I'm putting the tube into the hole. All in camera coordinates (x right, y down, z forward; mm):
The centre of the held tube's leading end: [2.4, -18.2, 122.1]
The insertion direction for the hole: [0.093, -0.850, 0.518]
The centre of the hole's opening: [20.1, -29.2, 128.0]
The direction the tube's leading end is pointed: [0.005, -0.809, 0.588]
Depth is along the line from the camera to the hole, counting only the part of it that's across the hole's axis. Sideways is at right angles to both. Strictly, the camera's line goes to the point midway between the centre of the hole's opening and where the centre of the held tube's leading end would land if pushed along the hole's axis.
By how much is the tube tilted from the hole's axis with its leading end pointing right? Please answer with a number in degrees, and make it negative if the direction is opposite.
-5.1

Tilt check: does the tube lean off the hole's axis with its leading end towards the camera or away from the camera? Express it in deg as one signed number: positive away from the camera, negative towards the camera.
+4.5

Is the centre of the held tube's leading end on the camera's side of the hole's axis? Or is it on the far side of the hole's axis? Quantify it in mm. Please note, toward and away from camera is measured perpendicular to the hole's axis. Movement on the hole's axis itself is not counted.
far side, 0.1 mm

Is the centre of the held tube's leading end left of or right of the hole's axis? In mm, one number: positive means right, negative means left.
-16.4
